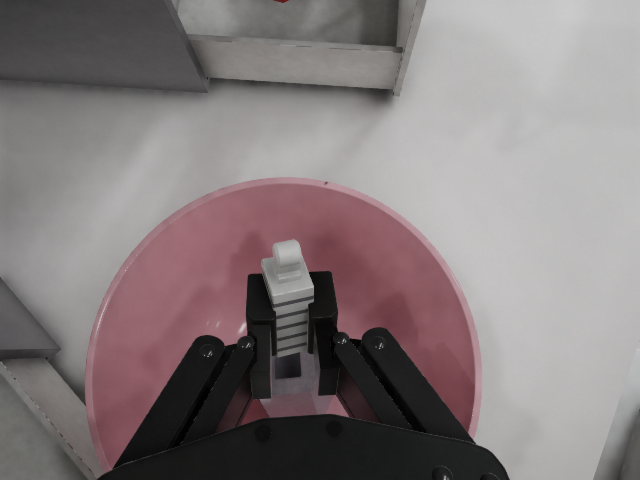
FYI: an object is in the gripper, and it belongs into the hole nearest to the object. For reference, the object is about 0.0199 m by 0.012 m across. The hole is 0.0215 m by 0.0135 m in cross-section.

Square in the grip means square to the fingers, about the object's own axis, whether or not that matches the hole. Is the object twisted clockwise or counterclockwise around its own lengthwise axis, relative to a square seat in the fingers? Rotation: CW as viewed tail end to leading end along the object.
counterclockwise
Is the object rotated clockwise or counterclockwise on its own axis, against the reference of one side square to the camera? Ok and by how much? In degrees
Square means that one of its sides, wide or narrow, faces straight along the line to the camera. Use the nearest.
counterclockwise, 14°
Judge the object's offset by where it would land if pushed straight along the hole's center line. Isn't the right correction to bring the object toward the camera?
No
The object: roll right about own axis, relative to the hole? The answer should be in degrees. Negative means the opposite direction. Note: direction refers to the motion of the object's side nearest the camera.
13
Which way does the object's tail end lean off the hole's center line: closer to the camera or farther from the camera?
farther
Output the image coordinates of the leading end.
(287, 327)
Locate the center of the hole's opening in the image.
(282, 352)
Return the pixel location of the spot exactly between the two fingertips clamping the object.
(289, 288)
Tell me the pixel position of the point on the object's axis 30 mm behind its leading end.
(287, 267)
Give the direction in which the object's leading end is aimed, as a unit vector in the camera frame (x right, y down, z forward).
[-0.04, 0.69, 0.73]
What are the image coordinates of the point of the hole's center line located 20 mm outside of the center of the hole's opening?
(275, 331)
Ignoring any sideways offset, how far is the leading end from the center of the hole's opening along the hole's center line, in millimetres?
38.6 mm
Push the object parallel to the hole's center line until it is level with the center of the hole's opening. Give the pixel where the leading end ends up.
(300, 369)
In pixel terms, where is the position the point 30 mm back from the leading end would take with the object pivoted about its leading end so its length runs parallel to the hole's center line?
(273, 282)
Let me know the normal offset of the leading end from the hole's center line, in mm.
10.3 mm
